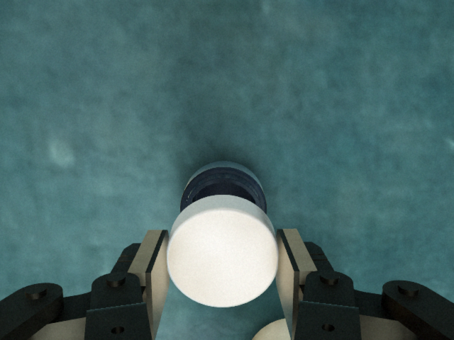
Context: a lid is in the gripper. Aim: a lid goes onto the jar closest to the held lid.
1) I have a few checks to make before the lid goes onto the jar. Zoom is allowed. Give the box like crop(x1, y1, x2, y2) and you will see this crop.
crop(100, 130, 310, 340)
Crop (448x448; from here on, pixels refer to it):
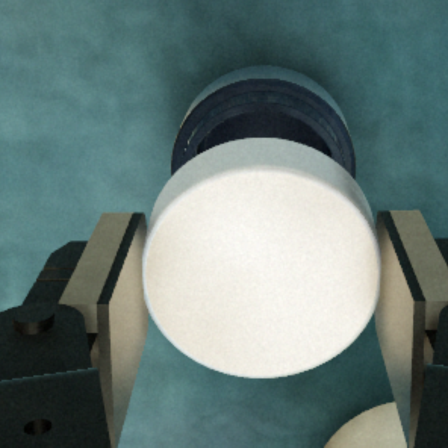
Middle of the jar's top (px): (262, 184)
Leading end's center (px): (261, 241)
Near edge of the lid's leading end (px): (267, 137)
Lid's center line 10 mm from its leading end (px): (261, 271)
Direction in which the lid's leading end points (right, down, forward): [-0.01, -0.33, 0.94]
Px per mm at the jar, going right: 4.7
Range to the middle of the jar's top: 19.7 cm
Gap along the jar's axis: 33.5 mm
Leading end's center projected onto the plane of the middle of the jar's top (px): (264, 185)
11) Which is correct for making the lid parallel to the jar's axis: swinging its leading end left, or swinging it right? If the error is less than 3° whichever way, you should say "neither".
neither
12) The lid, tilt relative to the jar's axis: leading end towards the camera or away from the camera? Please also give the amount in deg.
Towards, 9°
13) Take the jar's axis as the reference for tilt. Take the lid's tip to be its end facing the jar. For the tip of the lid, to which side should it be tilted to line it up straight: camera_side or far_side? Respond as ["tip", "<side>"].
["tip", "far_side"]
